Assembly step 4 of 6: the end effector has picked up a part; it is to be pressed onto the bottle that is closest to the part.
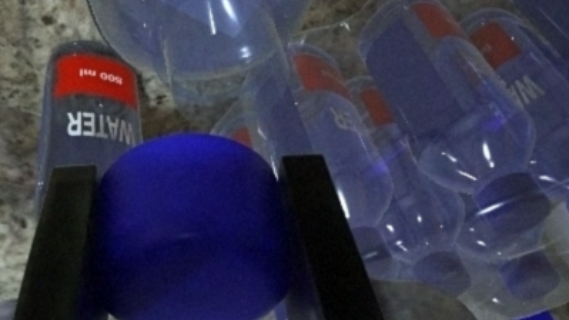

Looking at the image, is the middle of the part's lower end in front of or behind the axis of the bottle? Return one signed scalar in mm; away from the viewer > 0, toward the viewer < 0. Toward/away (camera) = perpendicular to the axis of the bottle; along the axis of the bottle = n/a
-2
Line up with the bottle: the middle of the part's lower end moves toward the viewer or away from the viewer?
Away
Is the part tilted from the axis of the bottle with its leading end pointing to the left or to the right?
Right
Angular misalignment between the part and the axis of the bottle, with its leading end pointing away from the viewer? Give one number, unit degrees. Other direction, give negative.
+3
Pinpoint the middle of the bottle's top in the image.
(229, 84)
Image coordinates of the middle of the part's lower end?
(189, 200)
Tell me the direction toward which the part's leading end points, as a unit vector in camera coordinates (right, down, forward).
[-0.07, -0.74, 0.67]
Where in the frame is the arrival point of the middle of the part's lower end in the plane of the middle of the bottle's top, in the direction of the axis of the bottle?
(171, 88)
